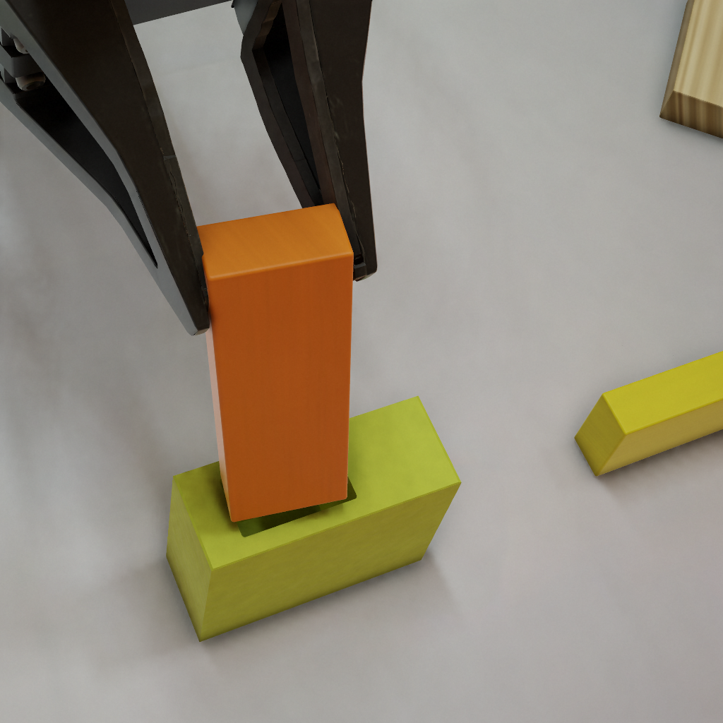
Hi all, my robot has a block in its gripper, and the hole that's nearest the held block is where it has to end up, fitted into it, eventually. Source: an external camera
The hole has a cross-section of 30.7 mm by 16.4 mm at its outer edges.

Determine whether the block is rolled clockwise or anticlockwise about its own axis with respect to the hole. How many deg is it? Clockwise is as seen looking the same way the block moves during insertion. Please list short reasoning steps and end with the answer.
Across its bottom, its midline runs from [225, 498] to [340, 475]
Matched to the hole, that would run from [228, 507] to [337, 467]
So it's rolled about 10° clockwise
Final answer: 10 degrees clockwise

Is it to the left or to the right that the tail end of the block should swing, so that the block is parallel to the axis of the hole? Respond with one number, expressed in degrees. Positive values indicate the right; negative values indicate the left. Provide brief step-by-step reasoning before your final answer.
Bottom at [283, 487]
50 mm back along its center line: [278, 361]
If it were straight, that would be at [308, 391]
The difference has a component of 36.4 px to the left
At about 4.69 px/mm, that's 36.4 / 4.69 = 7.8 mm
Its tail end leans asin(7.8 / 50) = 9° that way, so its bottom points to the right
Final answer: 9

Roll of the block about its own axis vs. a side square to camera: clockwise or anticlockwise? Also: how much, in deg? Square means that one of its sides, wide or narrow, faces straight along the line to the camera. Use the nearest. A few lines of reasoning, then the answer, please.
Across its bottom, its midline runs from [225, 498] to [340, 475]
Square to the camera, that would run from [224, 489] to [342, 484]
So it's rolled about 10° anticlockwise
Final answer: 10 degrees anticlockwise

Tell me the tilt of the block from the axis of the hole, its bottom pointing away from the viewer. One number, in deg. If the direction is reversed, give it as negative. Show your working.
If it were straight, the block would be seen about 25° from end-on
It's seen about 32° from end-on
Its tail end leans 32 - 25 = 7° away from the viewer, so its bottom points toward the viewer
Final answer: -7

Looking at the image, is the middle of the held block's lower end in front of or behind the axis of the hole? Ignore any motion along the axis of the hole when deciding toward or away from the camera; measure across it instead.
in front

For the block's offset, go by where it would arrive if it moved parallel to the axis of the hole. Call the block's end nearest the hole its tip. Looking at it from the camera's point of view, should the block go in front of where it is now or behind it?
behind

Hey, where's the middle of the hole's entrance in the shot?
[288, 488]

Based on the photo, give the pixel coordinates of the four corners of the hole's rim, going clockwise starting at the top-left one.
[218, 479], [332, 441], [357, 497], [242, 538]

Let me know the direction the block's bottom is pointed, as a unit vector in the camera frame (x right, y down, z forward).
[-0.02, 0.61, 0.79]

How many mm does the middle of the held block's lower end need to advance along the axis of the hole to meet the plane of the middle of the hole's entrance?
5.0 mm

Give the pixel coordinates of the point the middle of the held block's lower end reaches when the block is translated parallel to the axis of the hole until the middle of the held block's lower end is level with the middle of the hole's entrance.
[281, 495]
